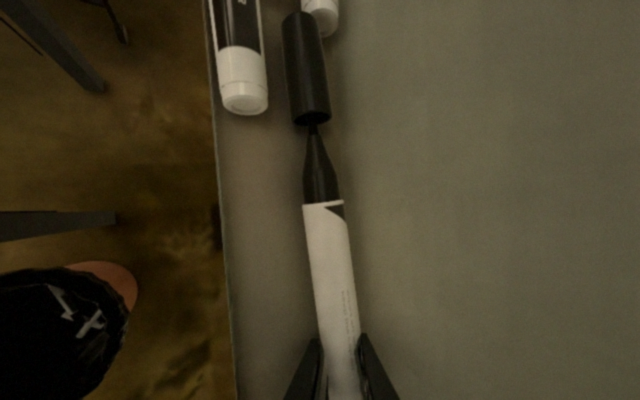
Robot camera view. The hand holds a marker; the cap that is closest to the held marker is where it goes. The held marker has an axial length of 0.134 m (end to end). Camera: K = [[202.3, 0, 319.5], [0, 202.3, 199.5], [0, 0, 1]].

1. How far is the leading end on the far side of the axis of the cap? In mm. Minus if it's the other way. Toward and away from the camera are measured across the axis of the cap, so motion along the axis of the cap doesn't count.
-2.8
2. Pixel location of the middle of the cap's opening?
[312, 119]
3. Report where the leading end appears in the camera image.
[311, 119]
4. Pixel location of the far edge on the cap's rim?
[312, 125]
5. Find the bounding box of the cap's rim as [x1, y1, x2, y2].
[294, 112, 329, 125]
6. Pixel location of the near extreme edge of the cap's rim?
[311, 112]
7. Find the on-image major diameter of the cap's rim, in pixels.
36
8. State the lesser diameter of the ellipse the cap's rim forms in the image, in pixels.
13
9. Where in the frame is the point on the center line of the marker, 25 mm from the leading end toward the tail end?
[319, 179]
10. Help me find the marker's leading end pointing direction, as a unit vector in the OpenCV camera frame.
[-0.13, -0.99, -0.02]
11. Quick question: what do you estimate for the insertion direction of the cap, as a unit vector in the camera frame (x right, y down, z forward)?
[-0.13, -0.99, -0.04]
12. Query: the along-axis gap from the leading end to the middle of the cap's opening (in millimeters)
0.8
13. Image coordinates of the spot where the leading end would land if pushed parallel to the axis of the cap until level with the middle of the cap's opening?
[311, 117]
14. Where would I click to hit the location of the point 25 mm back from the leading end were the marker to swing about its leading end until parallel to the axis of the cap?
[319, 179]
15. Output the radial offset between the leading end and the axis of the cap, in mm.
2.8
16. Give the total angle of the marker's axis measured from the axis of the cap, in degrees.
1
